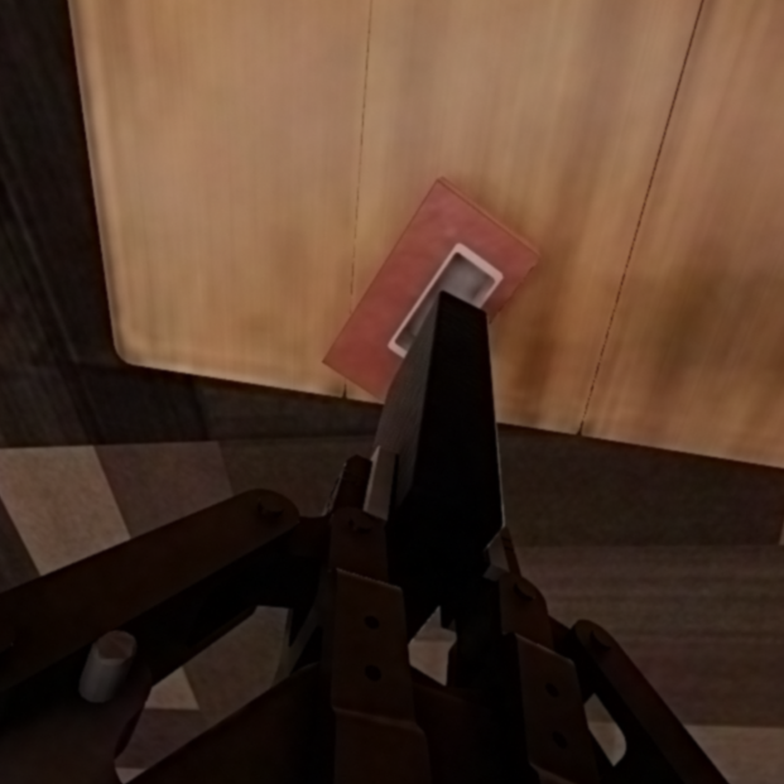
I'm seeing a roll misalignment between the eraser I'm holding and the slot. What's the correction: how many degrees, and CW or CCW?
7.2° CW

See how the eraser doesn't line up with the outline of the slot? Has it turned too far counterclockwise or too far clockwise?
counterclockwise

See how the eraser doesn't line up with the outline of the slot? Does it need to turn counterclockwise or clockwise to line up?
clockwise

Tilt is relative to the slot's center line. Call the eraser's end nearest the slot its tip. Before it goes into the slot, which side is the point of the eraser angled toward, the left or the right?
It's angled toward the left.

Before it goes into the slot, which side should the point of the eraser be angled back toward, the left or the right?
It should be angled back toward the right.

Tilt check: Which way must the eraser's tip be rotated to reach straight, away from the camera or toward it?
The tip must be rotated 5.4° away from the camera.

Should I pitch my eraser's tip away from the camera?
Yes.

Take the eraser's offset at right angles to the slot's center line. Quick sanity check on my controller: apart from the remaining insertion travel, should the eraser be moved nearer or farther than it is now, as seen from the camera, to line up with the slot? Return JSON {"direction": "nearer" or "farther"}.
{"direction": "nearer"}

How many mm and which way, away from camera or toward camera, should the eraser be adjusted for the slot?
9 mm toward the camera.
